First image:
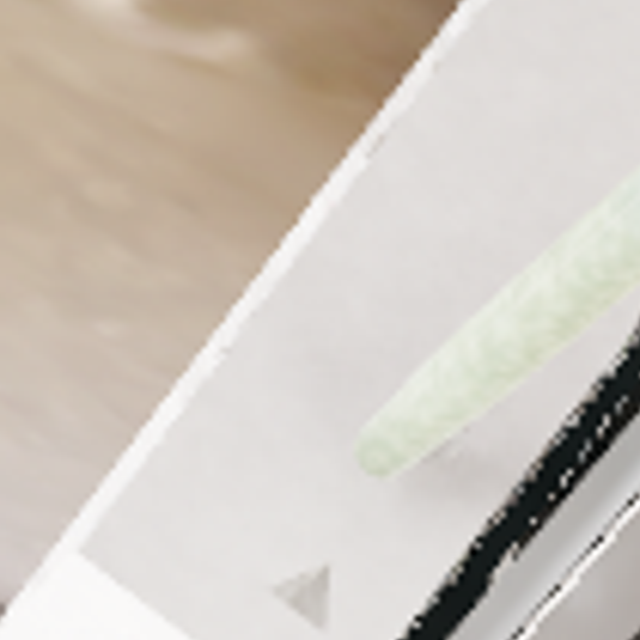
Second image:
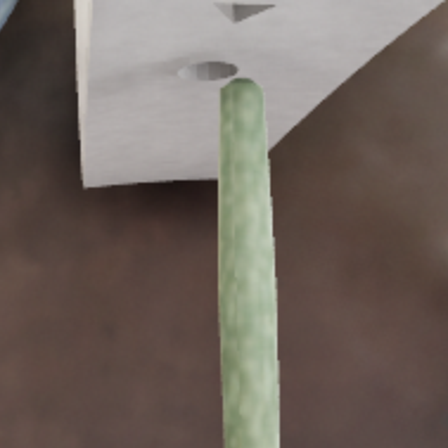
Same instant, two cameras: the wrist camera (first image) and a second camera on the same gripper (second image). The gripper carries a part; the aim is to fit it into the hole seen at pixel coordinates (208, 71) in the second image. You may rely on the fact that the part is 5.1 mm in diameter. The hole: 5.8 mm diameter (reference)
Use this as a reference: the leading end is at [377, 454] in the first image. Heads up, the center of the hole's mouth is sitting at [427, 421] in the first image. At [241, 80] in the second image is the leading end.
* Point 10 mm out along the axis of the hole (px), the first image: [475, 375]
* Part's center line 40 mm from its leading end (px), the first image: [599, 261]
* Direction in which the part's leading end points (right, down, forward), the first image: [-0.39, 0.44, 0.81]
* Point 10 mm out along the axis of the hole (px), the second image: [213, 158]
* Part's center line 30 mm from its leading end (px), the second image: [249, 379]
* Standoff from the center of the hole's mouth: 3.3 mm
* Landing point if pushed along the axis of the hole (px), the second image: [239, 51]
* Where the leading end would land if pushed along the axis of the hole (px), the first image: [362, 468]

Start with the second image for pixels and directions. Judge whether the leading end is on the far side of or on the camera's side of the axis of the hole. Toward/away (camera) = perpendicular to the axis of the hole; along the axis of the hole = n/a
Camera's side

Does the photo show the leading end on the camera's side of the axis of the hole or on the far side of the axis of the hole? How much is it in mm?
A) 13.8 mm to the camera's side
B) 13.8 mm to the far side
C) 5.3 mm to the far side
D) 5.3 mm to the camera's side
D

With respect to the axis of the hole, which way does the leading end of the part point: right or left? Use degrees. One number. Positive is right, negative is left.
1
